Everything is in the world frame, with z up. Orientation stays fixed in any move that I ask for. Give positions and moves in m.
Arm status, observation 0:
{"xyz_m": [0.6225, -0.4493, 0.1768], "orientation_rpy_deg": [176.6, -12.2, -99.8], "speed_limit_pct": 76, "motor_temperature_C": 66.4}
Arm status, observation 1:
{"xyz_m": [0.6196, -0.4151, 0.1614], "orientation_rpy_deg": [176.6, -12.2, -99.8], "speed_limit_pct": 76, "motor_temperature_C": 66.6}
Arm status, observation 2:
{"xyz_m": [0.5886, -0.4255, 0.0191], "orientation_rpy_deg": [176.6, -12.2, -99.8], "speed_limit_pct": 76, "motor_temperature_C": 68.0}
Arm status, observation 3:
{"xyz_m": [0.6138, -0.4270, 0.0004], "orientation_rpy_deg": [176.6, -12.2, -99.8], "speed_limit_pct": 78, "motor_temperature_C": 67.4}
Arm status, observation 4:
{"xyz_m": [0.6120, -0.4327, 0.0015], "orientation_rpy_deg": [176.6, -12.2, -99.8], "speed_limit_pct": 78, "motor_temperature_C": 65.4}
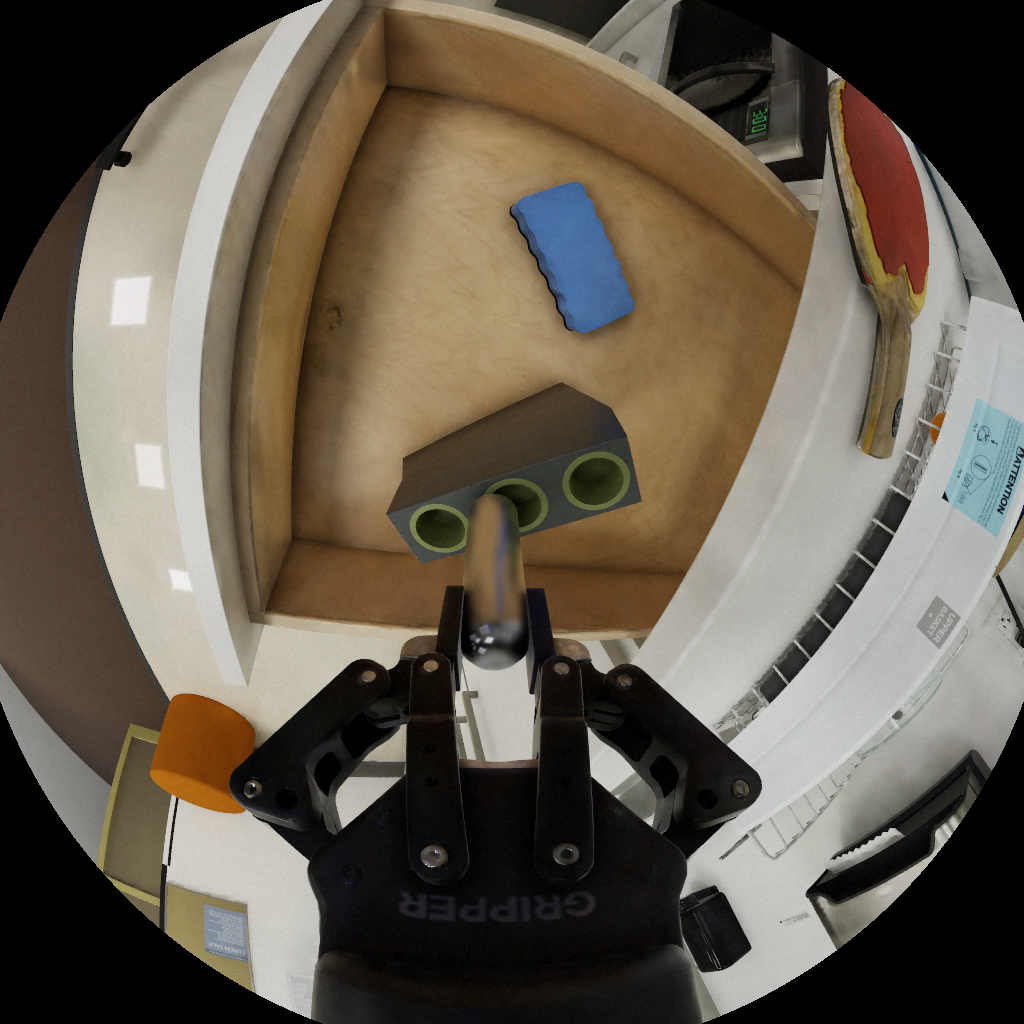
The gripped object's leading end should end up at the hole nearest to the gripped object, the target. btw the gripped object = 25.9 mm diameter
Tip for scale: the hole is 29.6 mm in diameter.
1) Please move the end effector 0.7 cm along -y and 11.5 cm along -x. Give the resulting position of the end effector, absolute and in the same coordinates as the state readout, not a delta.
[0.4970, -0.4397, 0.0015]
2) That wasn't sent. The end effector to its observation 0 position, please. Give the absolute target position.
[0.6225, -0.4493, 0.1768]
